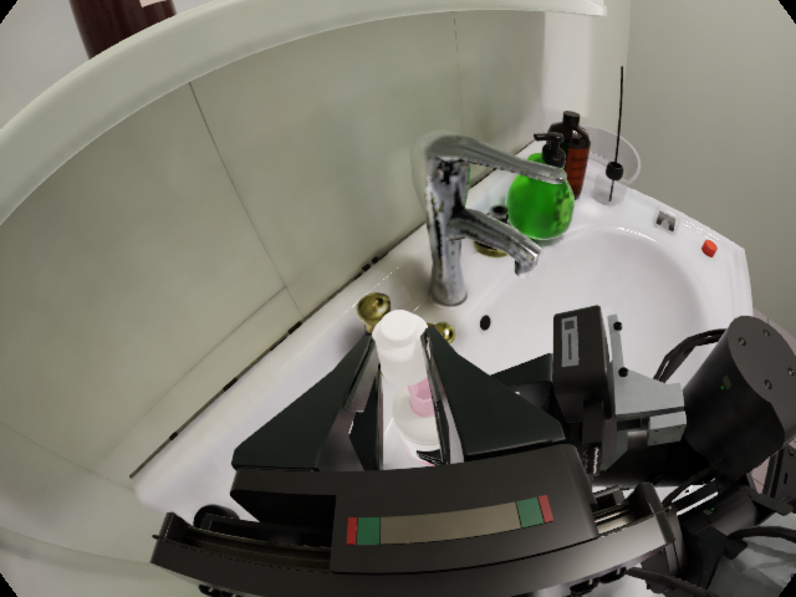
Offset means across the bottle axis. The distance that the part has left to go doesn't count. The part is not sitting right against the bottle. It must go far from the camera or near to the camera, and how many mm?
Near to the camera, by 1.8 mm.
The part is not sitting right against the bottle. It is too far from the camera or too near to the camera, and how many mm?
Too far from the camera, by 1.8 mm.
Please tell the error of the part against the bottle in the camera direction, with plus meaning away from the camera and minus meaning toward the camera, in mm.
+1.8 mm
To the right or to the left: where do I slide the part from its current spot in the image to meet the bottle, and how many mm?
To the right, 6.3 mm
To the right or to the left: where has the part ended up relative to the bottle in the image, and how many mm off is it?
To the left, 6.3 mm
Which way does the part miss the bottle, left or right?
left
